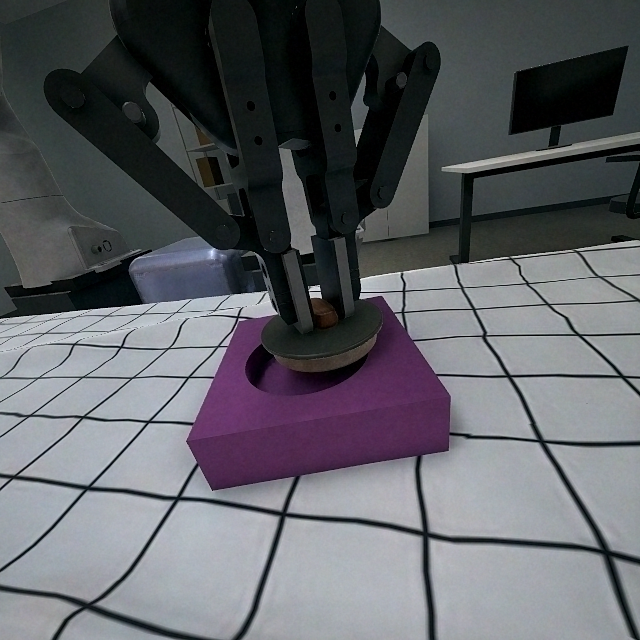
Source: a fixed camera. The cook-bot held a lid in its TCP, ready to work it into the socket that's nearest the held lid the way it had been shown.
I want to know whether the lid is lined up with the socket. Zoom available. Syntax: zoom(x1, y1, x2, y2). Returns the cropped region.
zoom(240, 230, 480, 470)
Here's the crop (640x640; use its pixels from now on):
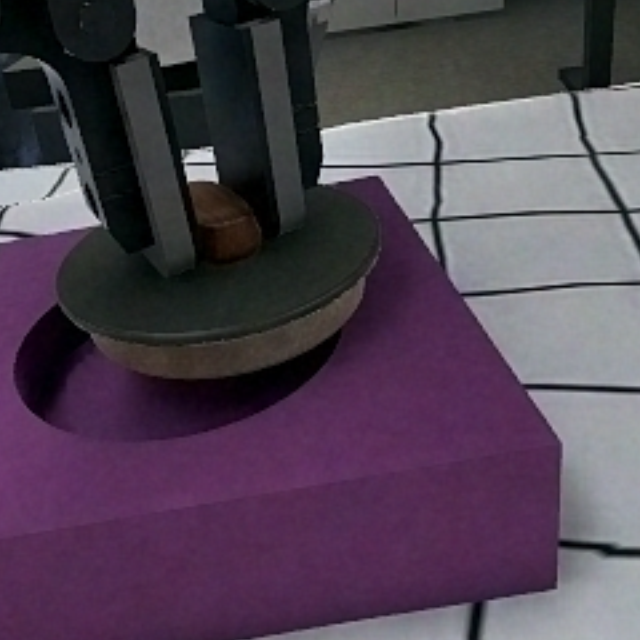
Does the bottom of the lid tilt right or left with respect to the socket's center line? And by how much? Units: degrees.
0 degrees
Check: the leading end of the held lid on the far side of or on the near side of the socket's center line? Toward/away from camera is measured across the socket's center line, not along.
Far side
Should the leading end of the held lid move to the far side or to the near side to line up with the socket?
Near side
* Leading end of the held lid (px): (225, 297)
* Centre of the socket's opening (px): (177, 327)
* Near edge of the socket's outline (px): (193, 435)
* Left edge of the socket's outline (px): (14, 362)
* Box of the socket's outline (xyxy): [13, 249, 343, 441]
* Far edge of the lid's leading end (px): (209, 239)
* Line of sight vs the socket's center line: 58 degrees
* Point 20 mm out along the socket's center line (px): (155, 232)
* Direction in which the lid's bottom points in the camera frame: [0.18, 0.88, 0.43]
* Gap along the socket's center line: 1.1 mm
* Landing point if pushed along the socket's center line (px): (226, 302)
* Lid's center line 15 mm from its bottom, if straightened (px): (212, 227)
